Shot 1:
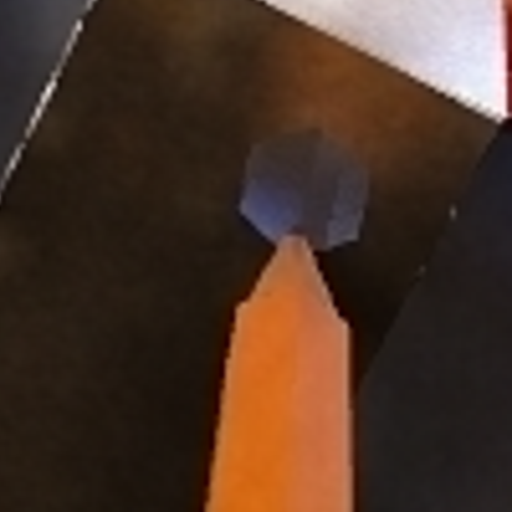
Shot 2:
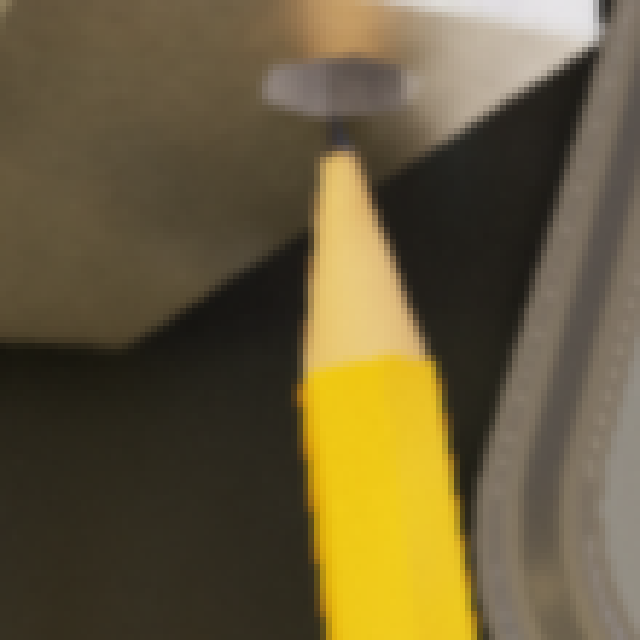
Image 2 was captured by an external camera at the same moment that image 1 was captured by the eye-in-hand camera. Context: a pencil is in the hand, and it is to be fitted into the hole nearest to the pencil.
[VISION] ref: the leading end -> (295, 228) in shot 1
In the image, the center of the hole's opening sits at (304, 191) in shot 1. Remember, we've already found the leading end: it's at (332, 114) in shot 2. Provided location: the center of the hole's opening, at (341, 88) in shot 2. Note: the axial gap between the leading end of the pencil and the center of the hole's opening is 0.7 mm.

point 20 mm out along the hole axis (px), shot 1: (262, 353)
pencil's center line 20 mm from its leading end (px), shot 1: (285, 381)
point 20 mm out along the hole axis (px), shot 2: (349, 434)
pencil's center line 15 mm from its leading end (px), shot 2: (364, 357)
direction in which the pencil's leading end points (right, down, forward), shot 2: [-0.16, -0.92, 0.36]
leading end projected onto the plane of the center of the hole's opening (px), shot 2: (332, 104)
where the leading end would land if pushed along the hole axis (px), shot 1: (296, 223)

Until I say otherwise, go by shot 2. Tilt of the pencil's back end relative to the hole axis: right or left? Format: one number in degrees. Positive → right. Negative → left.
+6

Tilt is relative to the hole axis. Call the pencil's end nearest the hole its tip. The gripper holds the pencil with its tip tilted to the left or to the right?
The tip is tilted to the left.

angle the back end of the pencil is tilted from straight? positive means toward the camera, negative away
+3°

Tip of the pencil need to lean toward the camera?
Yes

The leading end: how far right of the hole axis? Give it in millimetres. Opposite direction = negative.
-0.5

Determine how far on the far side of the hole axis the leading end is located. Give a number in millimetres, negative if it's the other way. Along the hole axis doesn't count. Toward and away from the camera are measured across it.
+2.5
